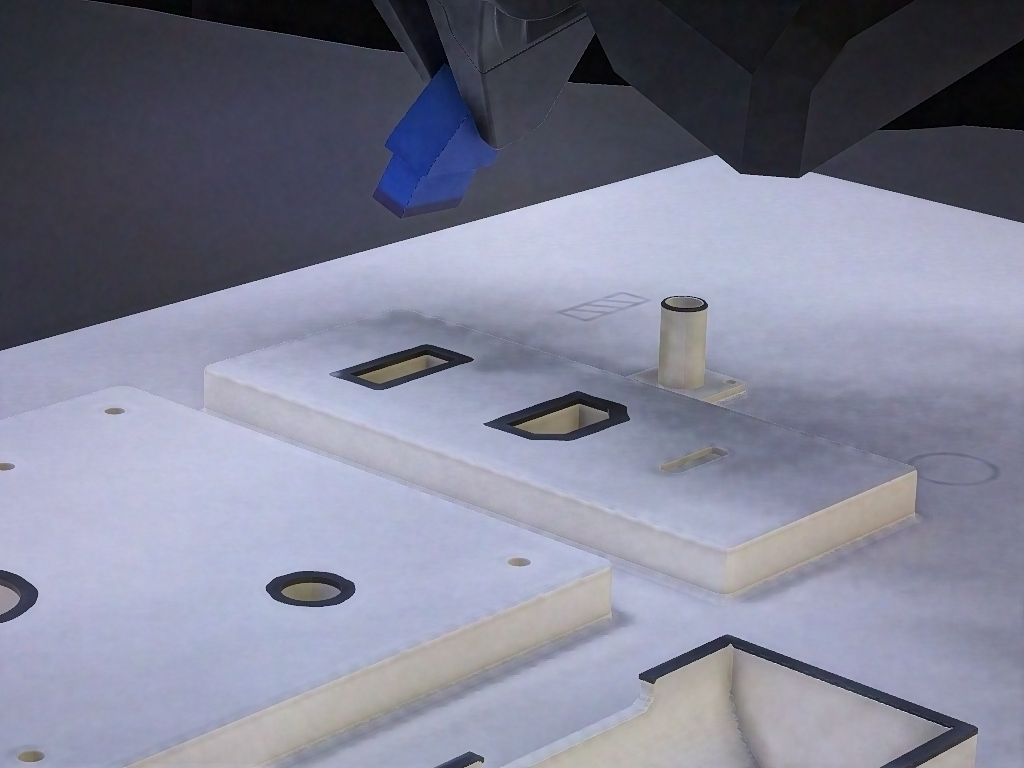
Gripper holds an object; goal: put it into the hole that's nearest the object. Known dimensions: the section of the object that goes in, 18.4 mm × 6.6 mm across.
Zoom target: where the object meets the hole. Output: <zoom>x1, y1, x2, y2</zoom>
<zoom>160, 0, 660, 500</zoom>
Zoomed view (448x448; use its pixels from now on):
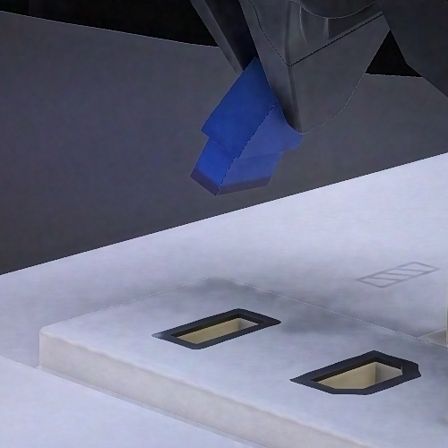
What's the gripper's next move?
Swing the object's rear end 24° left and 9° away from the camera, pivoting on its bottom. Roll it 10° clockwise, as seen from its rear end. Move the object 2 mm left and 5 mm towards the camera. Then slide it straight in.
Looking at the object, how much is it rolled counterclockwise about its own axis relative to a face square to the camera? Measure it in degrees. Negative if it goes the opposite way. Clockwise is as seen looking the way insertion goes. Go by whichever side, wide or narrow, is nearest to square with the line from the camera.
-26
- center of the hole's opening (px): (218, 328)
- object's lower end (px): (228, 181)
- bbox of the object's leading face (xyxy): [189, 166, 266, 196]
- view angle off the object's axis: 68°
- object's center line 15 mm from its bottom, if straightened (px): (229, 105)
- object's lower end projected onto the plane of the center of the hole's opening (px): (226, 321)
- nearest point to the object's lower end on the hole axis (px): (219, 187)
